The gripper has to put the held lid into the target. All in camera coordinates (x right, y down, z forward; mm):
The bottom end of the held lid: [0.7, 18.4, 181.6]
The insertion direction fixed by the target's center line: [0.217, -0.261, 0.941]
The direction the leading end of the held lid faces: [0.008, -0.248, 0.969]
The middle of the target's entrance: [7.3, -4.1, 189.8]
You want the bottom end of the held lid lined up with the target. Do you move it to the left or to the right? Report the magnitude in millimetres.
3 mm right
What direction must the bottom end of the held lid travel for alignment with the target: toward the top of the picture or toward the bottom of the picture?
Up
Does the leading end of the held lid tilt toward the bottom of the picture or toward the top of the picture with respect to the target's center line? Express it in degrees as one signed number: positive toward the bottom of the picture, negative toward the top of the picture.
1
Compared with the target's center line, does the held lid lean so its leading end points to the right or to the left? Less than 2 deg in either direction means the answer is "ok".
Left
